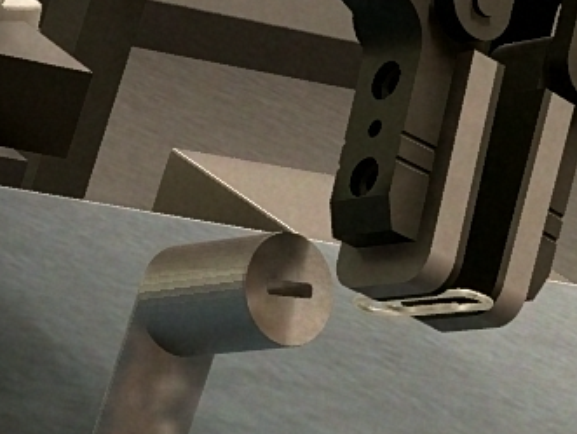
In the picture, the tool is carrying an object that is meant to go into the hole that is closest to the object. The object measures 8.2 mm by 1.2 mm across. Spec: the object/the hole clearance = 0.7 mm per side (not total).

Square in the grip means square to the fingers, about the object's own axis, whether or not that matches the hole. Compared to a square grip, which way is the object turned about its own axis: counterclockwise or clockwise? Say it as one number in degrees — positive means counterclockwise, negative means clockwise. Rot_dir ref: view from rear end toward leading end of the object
1
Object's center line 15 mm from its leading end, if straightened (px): (425, 301)
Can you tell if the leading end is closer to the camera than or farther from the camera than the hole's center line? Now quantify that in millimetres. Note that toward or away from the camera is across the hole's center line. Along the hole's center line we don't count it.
4.3 mm farther
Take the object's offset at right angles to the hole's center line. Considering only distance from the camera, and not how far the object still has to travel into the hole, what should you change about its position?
Move it closer to the camera
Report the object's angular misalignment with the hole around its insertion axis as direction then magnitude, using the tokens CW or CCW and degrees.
CW 15
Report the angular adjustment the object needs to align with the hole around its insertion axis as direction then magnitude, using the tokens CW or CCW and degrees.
CCW 15
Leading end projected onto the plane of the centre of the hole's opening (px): (313, 312)
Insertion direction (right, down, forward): [-0.70, 0.10, 0.71]
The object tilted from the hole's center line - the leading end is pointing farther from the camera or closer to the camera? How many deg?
1° farther
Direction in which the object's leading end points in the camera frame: [-0.69, 0.09, 0.72]
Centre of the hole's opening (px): (289, 288)
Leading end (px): (361, 307)
